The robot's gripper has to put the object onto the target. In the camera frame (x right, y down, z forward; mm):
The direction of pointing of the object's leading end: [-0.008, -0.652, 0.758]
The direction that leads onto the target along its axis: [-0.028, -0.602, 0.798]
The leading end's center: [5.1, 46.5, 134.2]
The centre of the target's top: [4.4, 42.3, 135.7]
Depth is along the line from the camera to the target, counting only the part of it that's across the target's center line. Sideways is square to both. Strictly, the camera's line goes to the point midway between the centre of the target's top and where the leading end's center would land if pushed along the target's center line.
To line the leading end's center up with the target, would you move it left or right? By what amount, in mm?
0 mm

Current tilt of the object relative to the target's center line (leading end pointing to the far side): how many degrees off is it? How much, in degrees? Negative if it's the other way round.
-4

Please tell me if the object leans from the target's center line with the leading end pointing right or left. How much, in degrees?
1° right

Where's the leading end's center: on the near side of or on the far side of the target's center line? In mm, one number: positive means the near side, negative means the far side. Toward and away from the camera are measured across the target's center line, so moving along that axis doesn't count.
-2
